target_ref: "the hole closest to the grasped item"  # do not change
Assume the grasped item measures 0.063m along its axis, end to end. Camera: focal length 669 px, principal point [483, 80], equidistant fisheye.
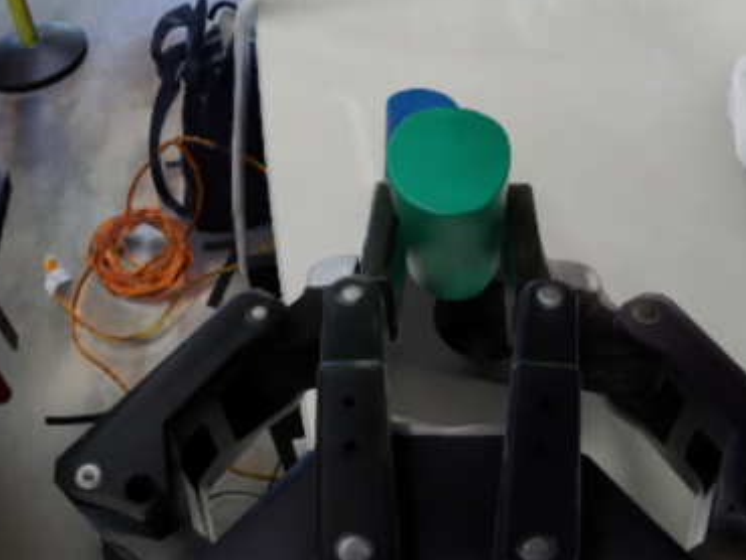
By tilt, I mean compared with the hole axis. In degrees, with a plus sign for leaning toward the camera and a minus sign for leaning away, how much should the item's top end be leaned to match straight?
-20°

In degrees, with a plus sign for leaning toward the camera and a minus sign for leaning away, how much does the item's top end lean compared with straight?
+20°

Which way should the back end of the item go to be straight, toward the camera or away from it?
Away from the camera, by 20°.

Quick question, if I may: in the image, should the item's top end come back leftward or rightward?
It should come back 2° rightward.

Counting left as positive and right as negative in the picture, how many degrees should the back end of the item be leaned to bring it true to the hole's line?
-2°

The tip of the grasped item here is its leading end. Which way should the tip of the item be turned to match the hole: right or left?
Left

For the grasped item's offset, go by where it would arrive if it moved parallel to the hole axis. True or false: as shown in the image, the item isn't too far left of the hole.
False

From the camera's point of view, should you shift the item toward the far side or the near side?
The near side

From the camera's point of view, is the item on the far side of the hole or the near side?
The far side

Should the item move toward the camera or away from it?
toward
